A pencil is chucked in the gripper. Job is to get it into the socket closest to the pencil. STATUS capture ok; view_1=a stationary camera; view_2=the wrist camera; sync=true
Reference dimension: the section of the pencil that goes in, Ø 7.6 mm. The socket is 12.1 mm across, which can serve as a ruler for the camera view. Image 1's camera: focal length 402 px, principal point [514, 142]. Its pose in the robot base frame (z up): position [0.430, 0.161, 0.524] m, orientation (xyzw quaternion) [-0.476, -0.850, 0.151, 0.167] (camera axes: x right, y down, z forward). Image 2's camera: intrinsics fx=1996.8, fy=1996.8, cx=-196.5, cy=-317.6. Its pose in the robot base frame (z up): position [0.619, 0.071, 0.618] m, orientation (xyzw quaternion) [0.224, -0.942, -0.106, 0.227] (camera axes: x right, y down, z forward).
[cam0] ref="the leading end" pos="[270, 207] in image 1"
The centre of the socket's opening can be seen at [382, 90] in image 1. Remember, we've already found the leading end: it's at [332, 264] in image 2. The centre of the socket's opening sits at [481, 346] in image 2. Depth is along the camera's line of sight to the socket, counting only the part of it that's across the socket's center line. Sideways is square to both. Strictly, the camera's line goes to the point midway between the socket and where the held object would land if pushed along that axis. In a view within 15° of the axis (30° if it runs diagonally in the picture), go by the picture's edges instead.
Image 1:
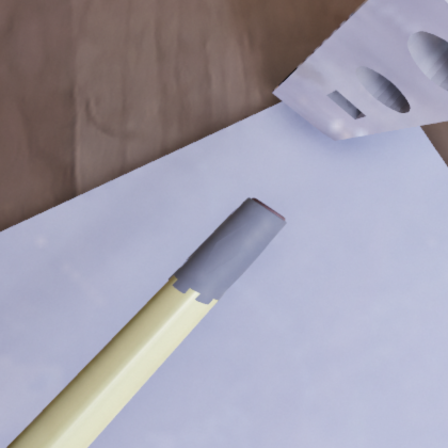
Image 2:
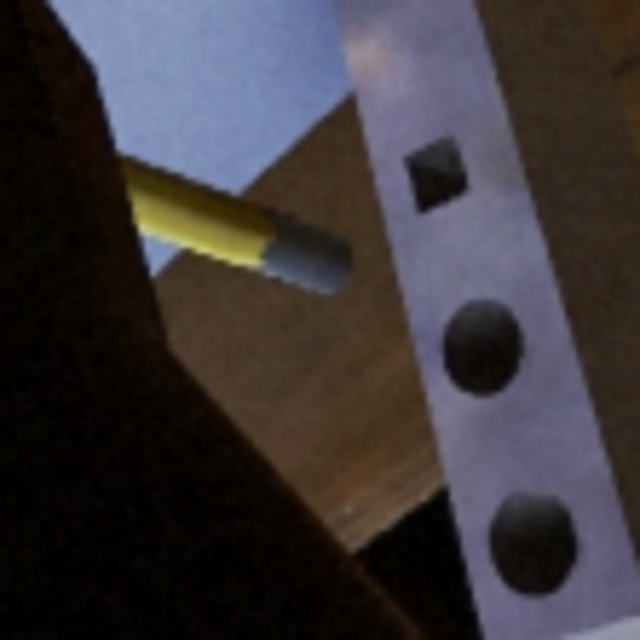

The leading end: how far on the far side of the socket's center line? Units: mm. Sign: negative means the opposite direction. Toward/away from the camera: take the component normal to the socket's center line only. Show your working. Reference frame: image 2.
Image 2: leading end at [332, 264], socket at [481, 346]
Image 1: leading end at [270, 207], socket at [382, 90]
Let g be the gap along the axis, d the offset away from image 2's camera, and s the offset downward in image 2
s ≈ -3.5 mm
In image 2 it looks 18.3 mm out along the axis: 0.62 g + 0.79 d + 0.01 s = 18.3
In image 1 it looks 26.6 mm out along the axis: 0.94 g + 0.24 d - 0.25 s = 26.6
Solving: g = 26.8 mm, d = 2.2 mm
=> 2.2
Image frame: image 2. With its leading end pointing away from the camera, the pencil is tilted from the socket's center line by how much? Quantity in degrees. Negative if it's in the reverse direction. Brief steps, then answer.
If it were straight, the pencil would be seen about 42° from end-on
It's seen about 41° from end-on
Its back end leans 42 - 41 = 1° toward the camera, so its leading end points away from the camera
=> 1
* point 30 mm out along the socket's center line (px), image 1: [259, 228]
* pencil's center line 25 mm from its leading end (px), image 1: [132, 357]
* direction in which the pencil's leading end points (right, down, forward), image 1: [0.50, -0.75, 0.44]
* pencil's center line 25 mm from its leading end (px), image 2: [187, 212]
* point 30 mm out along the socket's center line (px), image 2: [319, 292]
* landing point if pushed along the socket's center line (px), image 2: [474, 314]
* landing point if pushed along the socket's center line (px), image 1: [374, 93]
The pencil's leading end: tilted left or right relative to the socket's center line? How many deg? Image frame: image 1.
right, 1°
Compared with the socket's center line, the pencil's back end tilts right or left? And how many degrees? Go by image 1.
left, 1°
